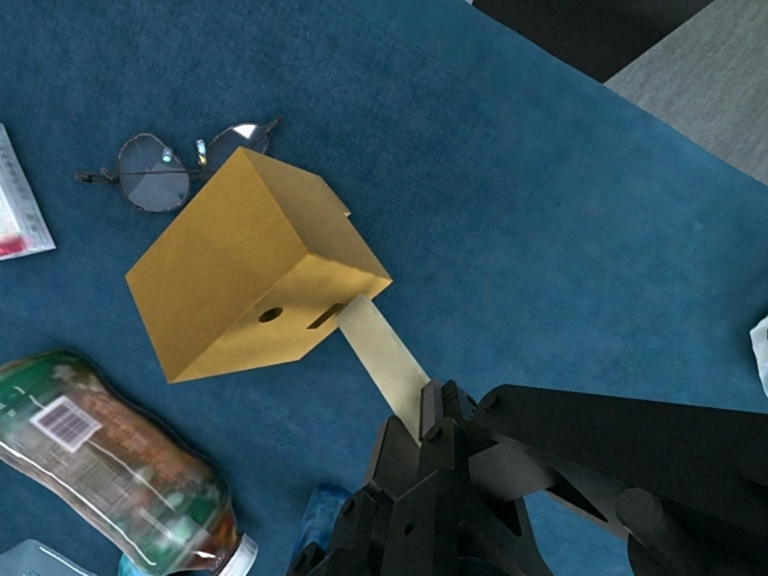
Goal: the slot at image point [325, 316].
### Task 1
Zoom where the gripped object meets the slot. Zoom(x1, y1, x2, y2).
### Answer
zoom(240, 240, 450, 450)
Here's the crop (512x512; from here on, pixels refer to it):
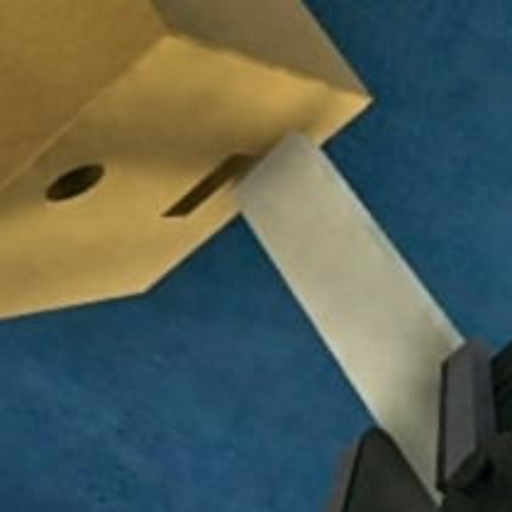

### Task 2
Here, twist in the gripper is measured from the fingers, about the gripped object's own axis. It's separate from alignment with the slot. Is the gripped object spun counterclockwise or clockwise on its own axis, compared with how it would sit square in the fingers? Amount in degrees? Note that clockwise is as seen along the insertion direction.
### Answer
1° clockwise

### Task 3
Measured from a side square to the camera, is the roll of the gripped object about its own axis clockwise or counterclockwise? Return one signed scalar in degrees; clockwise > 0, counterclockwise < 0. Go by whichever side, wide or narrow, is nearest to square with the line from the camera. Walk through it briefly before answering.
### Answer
Across its leading end, its midline runs from [240, 195] to [302, 133]
Square to the camera, that would run from [232, 191] to [308, 138]
So it's rolled about 21° counterclockwise
Answer: -21

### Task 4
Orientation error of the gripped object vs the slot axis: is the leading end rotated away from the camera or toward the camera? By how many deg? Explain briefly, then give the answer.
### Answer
If it were straight, the gripped object would be seen about 72° from end-on
It's seen about 62° from end-on
Its back end leans 72 - 62 = 10° toward the camera, so its leading end points away from the camera
Answer: 10° away

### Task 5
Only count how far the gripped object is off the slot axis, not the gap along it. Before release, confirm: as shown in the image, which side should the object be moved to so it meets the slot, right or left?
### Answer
Left
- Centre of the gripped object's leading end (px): [270, 164]
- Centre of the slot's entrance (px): [209, 186]
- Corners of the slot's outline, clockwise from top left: [159, 217], [234, 153], [258, 155], [186, 216]
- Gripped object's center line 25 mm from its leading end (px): [337, 260]
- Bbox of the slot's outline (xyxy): [159, 153, 258, 217]
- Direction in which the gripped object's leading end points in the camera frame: [-0.55, -0.70, 0.45]
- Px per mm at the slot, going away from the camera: 1.7
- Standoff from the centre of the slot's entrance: 1.5 mm
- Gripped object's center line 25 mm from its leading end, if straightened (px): [337, 267]
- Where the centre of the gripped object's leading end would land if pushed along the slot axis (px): [267, 159]
